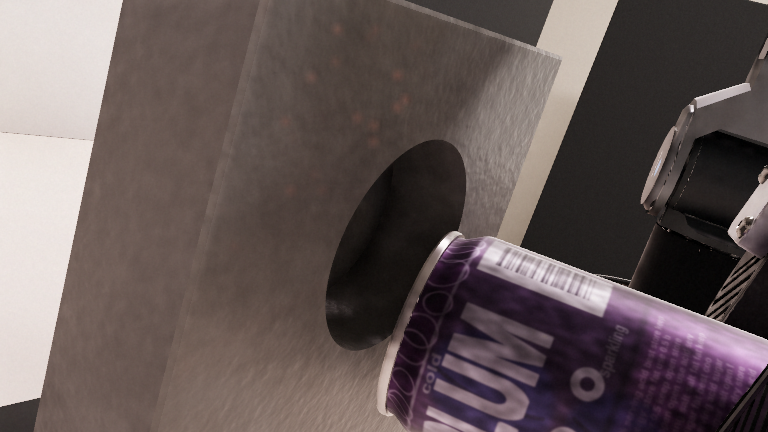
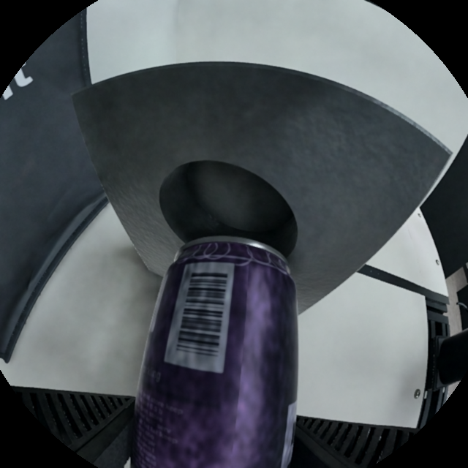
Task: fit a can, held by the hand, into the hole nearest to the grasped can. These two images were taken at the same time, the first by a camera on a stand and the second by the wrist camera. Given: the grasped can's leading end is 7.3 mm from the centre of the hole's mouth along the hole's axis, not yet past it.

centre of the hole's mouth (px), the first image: [402, 247]
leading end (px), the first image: [417, 320]
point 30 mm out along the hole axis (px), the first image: [501, 299]
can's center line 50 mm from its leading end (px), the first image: [596, 395]
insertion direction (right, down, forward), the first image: [-0.78, -0.39, 0.48]
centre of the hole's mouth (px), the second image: [222, 227]
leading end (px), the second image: [231, 270]
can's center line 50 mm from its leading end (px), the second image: [218, 383]
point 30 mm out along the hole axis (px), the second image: [190, 293]
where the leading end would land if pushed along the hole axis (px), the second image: [236, 257]
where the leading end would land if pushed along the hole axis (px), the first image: [395, 307]
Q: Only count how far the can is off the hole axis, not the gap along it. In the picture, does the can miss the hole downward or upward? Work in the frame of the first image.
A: It misses downward in the picture.
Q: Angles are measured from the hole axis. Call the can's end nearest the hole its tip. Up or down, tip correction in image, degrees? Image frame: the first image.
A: Up 6°
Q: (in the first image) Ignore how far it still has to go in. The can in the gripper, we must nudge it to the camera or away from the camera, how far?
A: To the camera, 14 mm.
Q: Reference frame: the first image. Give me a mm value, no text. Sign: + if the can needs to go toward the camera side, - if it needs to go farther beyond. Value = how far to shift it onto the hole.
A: 14
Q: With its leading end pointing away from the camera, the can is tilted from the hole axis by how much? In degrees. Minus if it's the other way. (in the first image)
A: -12
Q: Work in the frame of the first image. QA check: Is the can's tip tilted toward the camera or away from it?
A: The tip is tilted 12° toward the camera.
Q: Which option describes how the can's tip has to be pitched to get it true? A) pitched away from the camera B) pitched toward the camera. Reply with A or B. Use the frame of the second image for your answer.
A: B
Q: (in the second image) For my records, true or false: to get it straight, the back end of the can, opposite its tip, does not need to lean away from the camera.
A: False
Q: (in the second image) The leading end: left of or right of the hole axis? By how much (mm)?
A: right, 11 mm
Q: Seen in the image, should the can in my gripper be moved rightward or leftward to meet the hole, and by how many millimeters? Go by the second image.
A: Leftward, 11 mm
